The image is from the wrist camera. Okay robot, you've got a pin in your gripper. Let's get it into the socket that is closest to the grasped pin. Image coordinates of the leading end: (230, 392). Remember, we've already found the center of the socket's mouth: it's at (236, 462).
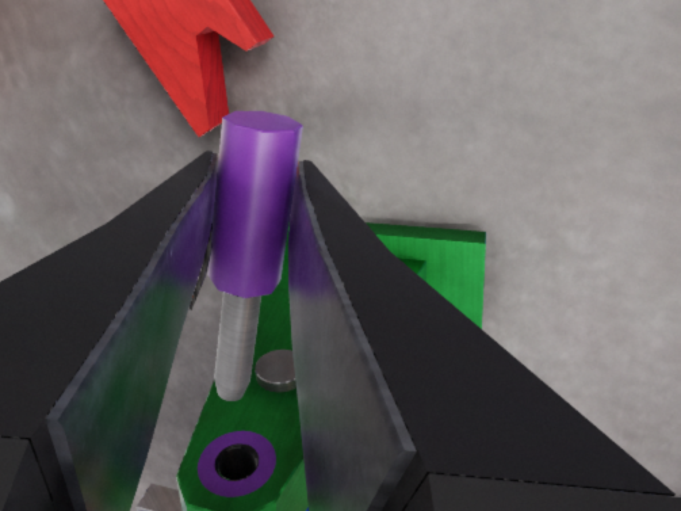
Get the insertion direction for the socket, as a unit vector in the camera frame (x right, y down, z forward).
[0.09, 0.94, 0.32]

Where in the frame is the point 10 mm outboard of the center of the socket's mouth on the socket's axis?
(231, 427)

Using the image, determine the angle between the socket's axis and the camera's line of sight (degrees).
44°

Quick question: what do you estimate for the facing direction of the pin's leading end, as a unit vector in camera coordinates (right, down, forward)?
[-0.13, 0.94, 0.32]

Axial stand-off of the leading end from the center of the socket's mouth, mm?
17.0 mm

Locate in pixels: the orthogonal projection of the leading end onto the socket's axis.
(227, 401)

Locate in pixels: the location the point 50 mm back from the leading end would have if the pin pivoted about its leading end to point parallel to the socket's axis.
(199, 183)

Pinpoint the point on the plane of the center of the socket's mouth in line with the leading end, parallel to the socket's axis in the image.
(239, 452)

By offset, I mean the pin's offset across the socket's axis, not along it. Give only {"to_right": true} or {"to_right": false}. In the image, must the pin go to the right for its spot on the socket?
{"to_right": false}

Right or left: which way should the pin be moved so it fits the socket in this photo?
left

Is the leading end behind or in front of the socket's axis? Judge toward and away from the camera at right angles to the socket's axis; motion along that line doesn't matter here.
behind

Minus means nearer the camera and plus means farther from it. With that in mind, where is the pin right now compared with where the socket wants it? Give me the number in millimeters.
+2.7 mm

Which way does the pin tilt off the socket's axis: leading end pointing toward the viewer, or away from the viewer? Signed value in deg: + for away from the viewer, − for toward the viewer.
3

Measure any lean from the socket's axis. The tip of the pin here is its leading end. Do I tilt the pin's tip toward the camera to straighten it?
Yes.

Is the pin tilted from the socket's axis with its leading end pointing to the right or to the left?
left

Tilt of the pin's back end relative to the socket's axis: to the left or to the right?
right

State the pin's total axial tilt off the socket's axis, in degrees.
13°
